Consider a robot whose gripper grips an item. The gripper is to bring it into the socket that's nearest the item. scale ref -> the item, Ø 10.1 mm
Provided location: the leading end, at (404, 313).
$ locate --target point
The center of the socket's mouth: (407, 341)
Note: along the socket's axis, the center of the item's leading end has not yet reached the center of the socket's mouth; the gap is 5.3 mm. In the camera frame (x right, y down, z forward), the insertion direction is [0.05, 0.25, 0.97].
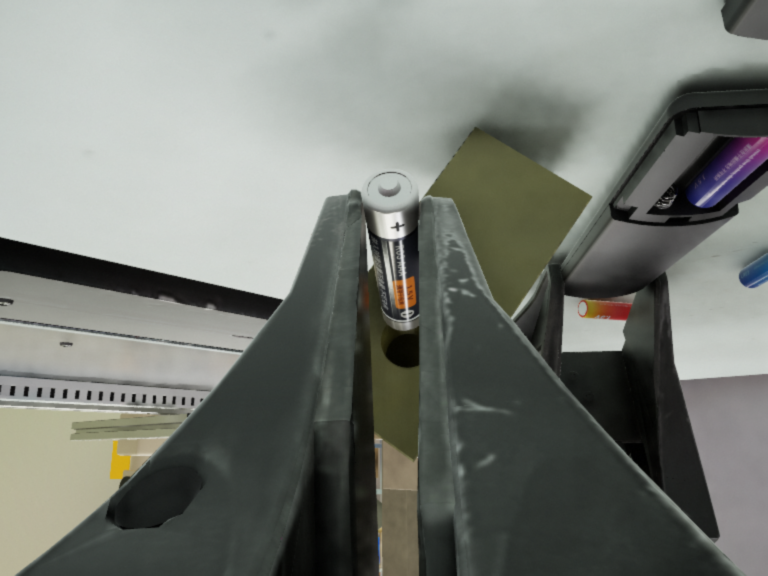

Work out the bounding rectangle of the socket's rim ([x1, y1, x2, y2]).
[380, 315, 434, 367]
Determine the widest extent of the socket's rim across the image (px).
53 px
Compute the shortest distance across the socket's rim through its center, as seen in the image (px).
52 px
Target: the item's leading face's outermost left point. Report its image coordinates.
(382, 313)
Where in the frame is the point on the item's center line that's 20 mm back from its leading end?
(398, 263)
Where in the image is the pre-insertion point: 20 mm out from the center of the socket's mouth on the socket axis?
(406, 324)
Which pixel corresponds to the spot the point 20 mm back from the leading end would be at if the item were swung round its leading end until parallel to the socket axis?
(402, 291)
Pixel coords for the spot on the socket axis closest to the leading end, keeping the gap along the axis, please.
(407, 337)
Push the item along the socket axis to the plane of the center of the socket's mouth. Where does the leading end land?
(404, 317)
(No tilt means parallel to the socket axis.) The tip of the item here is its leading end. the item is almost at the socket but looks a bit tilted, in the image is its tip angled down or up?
its tip is angled down.
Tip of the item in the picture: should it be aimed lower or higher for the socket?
higher
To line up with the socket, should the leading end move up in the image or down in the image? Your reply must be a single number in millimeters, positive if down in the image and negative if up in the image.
5.6
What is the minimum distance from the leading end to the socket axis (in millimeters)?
5.7 mm
